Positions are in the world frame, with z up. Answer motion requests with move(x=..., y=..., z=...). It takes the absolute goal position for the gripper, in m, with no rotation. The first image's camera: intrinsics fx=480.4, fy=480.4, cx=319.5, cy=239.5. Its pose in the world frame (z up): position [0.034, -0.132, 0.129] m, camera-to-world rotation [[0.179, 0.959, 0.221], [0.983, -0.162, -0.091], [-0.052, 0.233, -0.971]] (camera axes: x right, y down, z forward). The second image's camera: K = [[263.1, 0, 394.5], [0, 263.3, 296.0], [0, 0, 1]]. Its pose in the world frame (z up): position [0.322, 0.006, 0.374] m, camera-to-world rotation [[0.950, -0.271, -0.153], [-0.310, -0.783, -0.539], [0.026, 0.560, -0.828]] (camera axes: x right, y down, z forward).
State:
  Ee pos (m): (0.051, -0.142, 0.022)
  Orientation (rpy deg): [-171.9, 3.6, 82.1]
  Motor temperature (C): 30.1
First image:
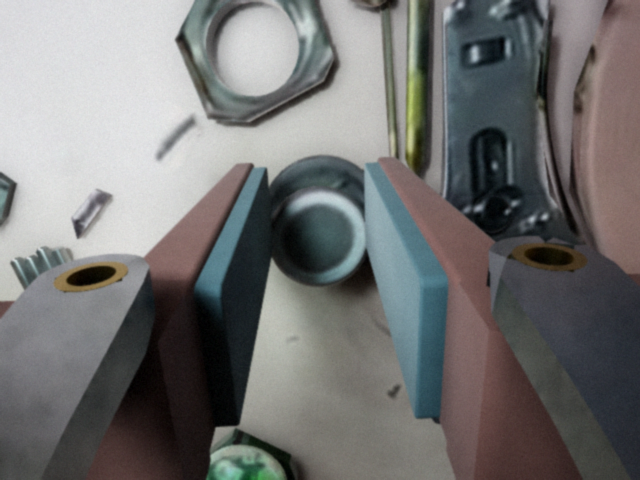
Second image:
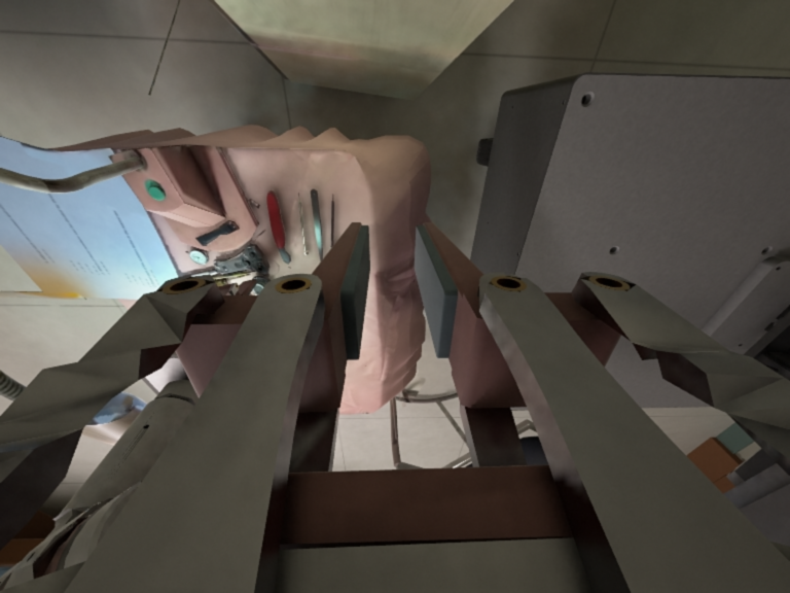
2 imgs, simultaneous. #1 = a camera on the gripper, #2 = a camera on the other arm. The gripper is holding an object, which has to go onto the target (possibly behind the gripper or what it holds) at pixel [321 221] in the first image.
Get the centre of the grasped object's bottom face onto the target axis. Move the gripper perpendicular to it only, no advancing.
move(x=0.049, y=-0.142, z=0.022)

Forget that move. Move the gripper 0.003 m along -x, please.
move(x=0.048, y=-0.142, z=0.022)
